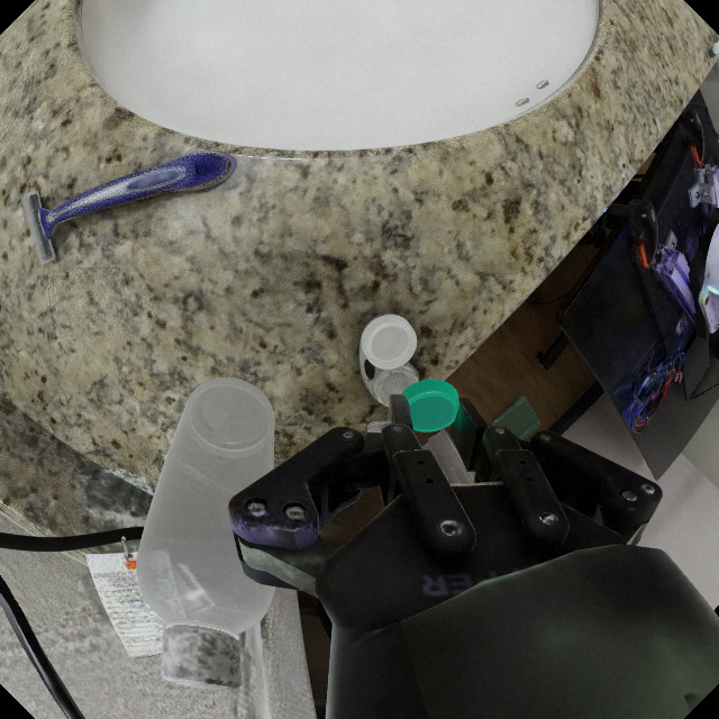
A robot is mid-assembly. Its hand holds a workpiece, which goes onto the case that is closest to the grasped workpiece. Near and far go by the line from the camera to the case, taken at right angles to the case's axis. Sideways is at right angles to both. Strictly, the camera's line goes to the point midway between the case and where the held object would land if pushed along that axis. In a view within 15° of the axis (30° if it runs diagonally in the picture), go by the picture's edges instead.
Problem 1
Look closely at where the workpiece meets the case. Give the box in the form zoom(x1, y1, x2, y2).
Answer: zoom(330, 280, 520, 470)
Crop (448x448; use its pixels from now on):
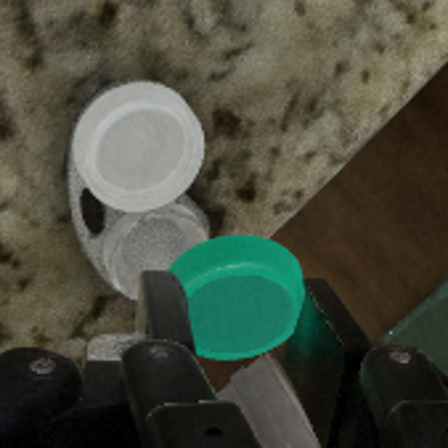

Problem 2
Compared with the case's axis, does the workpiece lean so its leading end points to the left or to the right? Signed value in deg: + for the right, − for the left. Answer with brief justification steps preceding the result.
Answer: Leading end at (231, 287)
10 mm back along its center line: (237, 321)
If it were straight, that would be at (249, 314)
The difference has a component of 14.0 px to the left
At about 4.81 px/mm, that's 14.0 / 4.81 = 2.9 mm
Its rear end leans asin(2.9 / 10) = 17° that way, so its leading end points to the right
Answer: +17

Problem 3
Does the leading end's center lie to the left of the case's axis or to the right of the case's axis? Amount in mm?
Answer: 11.0 mm right

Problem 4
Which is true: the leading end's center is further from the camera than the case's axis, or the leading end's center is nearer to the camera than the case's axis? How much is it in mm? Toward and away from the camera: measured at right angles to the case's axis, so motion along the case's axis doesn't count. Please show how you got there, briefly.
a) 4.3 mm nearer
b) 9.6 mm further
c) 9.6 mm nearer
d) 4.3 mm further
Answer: Leading end at (231, 287), case at (160, 258)
Gap along the axis ≈ 34.3 mm
Pushed straight on, it lands at (181, 210)
Its miss has a component of 29.8 px nearer to the camera
Scale that way ≈ 3.11 px/mm
Offset = 29.8 / 3.11 = 9.6 mm
Answer: c

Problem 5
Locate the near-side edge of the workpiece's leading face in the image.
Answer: (204, 240)

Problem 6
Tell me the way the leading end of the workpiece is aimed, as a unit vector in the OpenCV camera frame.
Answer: [0.04, -0.62, 0.79]

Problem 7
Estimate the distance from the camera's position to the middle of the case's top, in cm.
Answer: 20.5 cm
